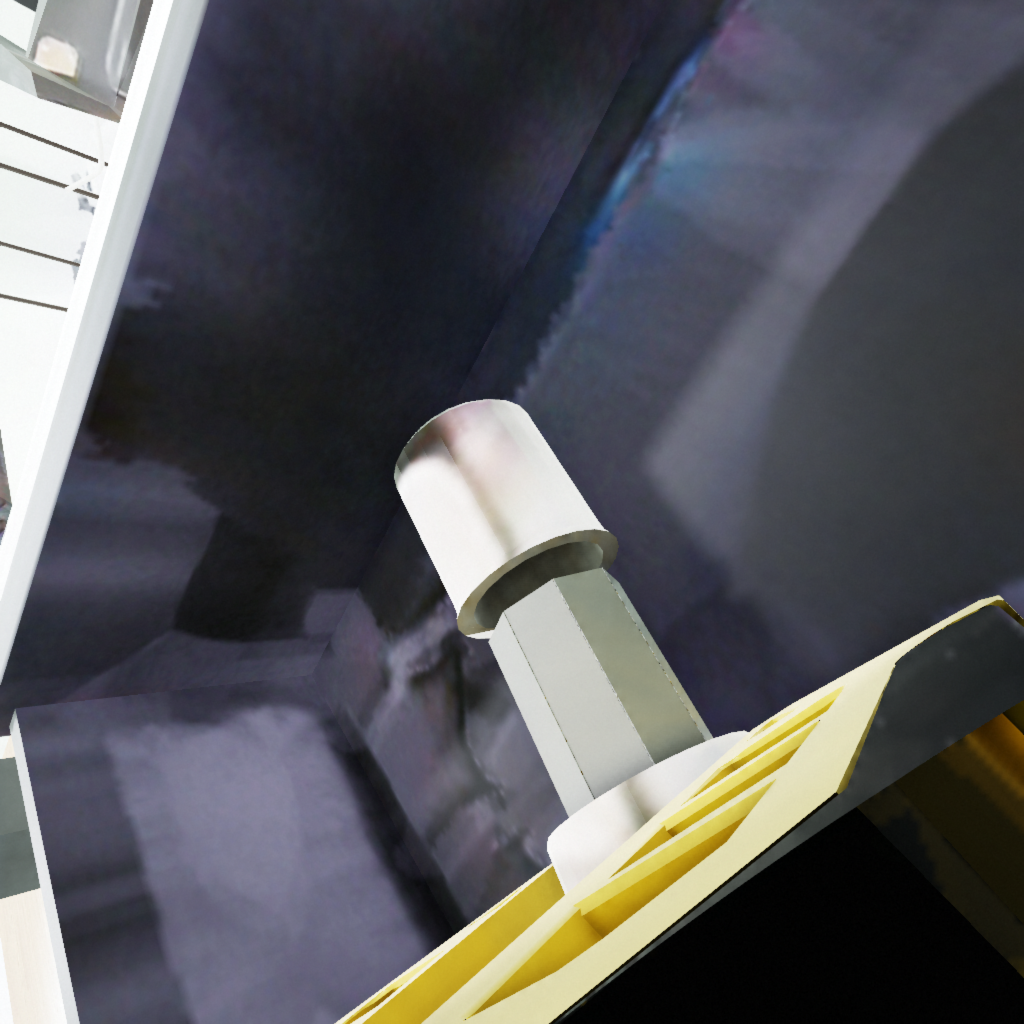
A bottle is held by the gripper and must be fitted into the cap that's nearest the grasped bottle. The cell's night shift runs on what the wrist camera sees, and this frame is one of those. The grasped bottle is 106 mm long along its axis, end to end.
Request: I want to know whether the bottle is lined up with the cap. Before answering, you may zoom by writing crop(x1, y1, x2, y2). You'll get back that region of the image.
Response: crop(300, 460, 800, 960)
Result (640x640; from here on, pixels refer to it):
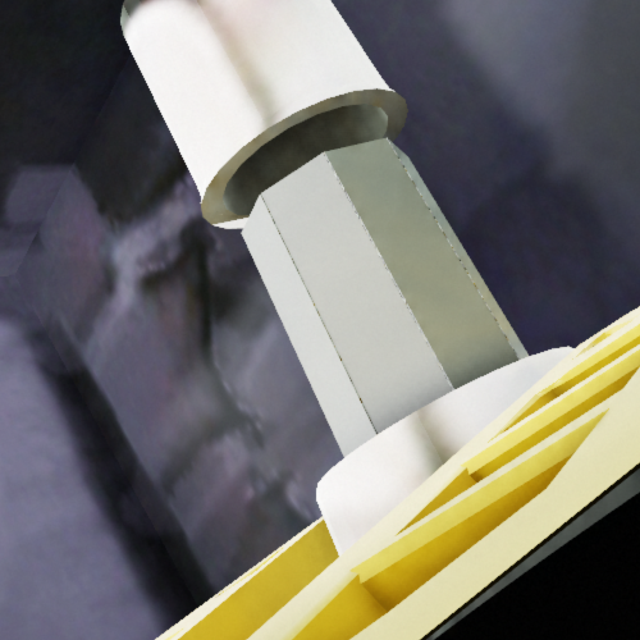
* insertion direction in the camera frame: [-0.44, -0.75, 0.48]
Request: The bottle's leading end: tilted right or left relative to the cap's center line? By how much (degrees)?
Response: 1° right
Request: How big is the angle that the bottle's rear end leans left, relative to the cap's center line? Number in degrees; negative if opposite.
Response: 1
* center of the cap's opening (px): (307, 162)
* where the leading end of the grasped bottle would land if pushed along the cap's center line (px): (299, 147)
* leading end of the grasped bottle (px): (325, 193)
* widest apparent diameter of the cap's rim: 186 px
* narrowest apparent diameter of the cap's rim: 72 px
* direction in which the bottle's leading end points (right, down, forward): [-0.41, -0.74, 0.53]
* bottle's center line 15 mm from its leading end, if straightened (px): (408, 337)
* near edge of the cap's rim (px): (287, 128)
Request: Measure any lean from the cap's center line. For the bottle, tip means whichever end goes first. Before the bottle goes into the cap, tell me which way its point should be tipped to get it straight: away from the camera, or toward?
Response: Toward
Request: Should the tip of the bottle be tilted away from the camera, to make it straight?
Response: No
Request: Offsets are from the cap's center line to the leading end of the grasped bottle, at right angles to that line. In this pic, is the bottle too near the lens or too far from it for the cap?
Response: Too near
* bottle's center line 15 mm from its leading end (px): (403, 338)
